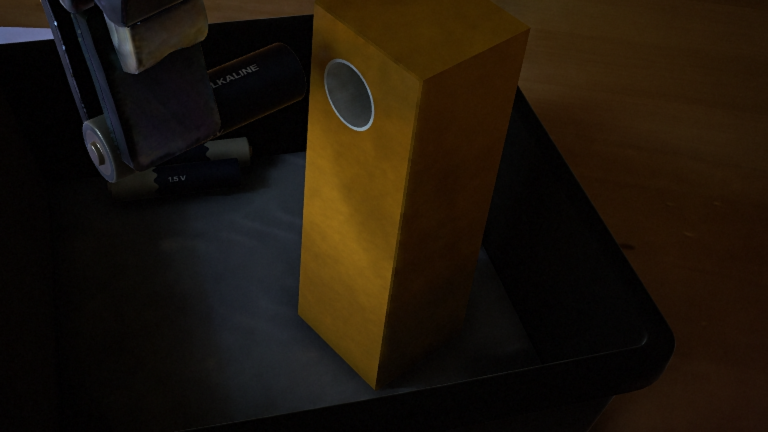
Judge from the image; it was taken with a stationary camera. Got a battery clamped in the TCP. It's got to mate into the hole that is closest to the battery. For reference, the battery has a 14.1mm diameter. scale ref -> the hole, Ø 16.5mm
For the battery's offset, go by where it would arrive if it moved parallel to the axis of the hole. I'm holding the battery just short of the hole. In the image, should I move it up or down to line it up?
down

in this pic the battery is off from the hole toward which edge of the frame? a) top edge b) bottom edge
a

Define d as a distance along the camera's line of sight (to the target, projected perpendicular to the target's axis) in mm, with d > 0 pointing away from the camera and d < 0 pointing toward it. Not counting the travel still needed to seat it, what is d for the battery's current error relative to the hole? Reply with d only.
4.5

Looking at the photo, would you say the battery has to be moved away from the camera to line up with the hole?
No

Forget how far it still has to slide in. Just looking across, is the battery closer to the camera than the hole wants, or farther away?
farther away

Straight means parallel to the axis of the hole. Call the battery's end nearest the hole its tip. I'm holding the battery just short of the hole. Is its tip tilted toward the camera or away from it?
Toward the camera.

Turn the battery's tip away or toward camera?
away

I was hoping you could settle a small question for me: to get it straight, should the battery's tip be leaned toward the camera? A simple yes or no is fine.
No
